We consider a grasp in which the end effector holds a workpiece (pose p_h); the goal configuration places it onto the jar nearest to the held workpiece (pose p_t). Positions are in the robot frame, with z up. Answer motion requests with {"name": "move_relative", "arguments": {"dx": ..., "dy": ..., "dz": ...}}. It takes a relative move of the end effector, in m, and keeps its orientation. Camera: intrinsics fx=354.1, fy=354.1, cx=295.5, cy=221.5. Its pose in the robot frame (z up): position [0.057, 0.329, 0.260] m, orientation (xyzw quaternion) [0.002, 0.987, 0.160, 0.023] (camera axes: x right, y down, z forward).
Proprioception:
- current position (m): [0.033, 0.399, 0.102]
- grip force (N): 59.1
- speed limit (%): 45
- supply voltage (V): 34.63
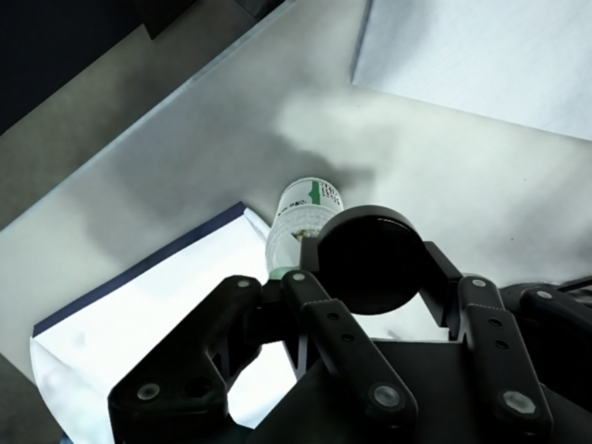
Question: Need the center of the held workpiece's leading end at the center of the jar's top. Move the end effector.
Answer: {"name": "move_relative", "arguments": {"dx": 0.027, "dy": 0.008, "dz": -0.006}}

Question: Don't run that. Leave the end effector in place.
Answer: {"name": "move_relative", "arguments": {"dx": 0.000, "dy": 0.000, "dz": 0.000}}
